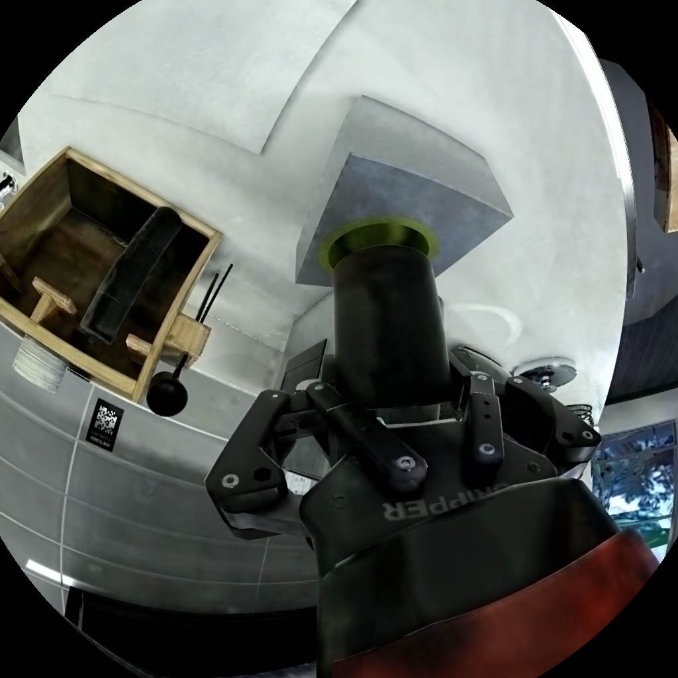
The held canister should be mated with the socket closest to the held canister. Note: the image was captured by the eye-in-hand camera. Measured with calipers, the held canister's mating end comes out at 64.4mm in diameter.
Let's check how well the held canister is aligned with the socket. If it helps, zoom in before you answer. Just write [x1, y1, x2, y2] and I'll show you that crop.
[280, 130, 610, 460]
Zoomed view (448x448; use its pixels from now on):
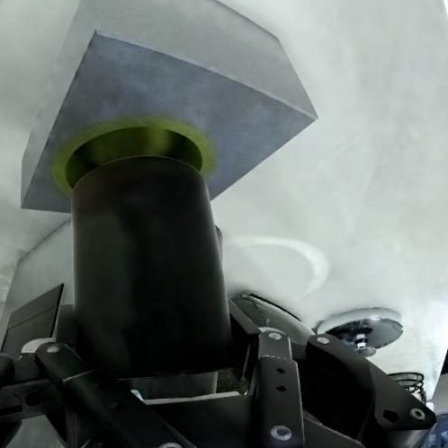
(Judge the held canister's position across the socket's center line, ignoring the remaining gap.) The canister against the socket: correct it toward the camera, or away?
toward the camera
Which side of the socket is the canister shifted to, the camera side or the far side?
The far side, 5 mm.
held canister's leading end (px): [138, 193]
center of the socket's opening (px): [134, 171]
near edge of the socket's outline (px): [127, 127]
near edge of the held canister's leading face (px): [133, 153]
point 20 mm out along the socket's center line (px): [139, 208]
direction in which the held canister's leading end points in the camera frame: [-0.04, -0.96, 0.29]
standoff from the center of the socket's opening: 9 mm
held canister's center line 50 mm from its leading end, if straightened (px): [150, 297]
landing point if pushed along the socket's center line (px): [136, 176]
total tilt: 1 degree
